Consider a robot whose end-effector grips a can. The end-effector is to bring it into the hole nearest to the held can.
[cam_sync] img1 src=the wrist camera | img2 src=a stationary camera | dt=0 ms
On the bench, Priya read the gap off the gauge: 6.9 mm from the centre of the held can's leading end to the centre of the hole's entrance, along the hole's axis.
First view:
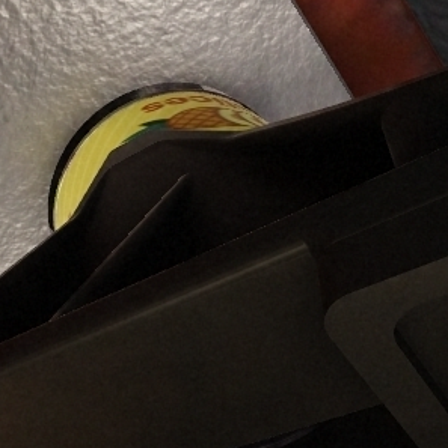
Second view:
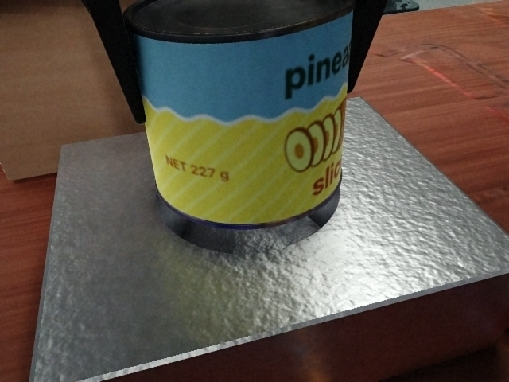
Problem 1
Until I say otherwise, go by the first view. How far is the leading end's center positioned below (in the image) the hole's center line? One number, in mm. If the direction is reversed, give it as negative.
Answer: 0
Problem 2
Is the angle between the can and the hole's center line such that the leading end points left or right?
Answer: Right
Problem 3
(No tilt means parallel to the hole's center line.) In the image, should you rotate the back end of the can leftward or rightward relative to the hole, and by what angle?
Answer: Rightward, 3°
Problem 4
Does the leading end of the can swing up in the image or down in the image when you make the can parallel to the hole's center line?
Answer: Down
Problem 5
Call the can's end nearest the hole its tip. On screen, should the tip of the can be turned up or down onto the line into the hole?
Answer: down
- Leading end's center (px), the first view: (176, 207)
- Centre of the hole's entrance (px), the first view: (168, 199)
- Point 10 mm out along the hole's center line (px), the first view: (181, 213)
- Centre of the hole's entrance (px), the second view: (247, 187)
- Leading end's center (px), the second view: (248, 171)
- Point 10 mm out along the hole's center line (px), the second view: (246, 164)
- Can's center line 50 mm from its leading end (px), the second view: (240, 22)
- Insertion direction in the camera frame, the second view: [0.03, 0.79, 0.62]
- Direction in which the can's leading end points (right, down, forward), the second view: [0.04, 0.82, 0.57]
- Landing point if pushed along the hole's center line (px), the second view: (249, 186)
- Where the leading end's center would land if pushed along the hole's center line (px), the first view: (167, 198)
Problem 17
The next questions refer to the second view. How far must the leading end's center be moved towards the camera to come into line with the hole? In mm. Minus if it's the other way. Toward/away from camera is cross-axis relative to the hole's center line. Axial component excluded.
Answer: 0
